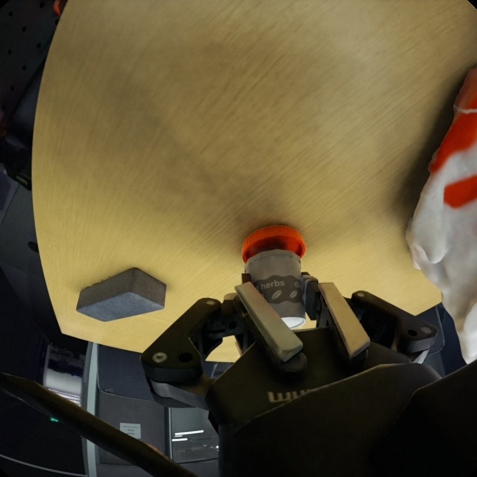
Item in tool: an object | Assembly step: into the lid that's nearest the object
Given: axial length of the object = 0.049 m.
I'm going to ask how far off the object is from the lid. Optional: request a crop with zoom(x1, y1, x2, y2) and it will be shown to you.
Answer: zoom(210, 210, 330, 330)
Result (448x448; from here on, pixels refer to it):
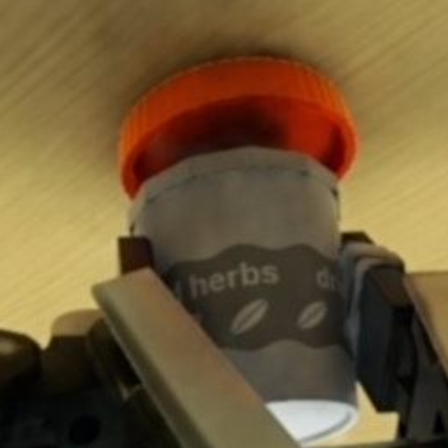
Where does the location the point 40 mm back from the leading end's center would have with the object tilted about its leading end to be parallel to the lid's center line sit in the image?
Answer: [262, 385]
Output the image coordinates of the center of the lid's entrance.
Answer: [240, 168]
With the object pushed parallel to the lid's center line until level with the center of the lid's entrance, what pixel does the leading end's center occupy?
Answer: [229, 177]
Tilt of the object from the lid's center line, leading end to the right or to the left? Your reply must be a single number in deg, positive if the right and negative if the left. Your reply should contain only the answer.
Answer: 1
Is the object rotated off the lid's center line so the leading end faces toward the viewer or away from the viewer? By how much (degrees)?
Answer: 0°
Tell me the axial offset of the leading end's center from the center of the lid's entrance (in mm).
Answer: 7.6 mm
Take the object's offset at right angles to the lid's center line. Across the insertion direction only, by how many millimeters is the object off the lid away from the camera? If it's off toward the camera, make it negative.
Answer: +2.9 mm
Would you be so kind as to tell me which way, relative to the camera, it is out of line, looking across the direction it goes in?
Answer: Away from the camera
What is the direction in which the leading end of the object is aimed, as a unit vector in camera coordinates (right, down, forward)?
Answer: [-0.04, -0.79, 0.61]
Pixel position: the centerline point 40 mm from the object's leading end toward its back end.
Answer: [258, 385]
